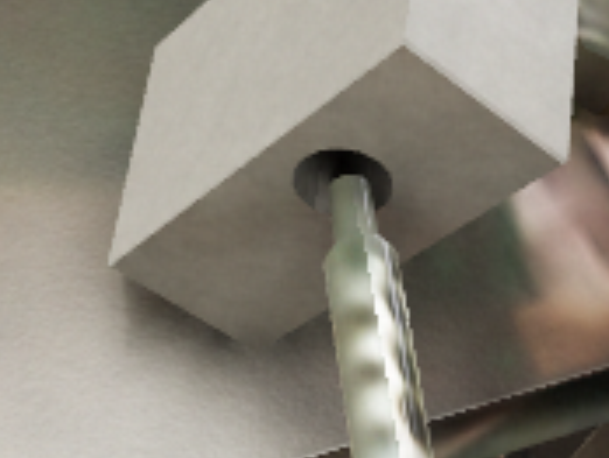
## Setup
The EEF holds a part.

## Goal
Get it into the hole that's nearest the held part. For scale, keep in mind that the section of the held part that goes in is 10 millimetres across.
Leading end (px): [348, 189]
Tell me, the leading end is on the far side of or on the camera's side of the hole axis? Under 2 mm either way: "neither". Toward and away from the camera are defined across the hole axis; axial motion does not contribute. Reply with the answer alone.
neither
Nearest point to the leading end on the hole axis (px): [341, 188]
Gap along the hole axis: 0.9 mm
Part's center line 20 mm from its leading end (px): [366, 302]
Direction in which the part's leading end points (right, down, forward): [-0.09, -0.87, 0.48]
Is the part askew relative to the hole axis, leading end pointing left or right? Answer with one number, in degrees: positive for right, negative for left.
-13
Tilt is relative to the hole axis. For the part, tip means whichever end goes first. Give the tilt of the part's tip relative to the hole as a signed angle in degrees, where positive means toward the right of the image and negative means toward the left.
-13°
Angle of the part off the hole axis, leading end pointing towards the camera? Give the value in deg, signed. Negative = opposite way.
-3
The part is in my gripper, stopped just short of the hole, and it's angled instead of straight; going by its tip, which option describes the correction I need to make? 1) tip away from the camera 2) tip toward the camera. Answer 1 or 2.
2
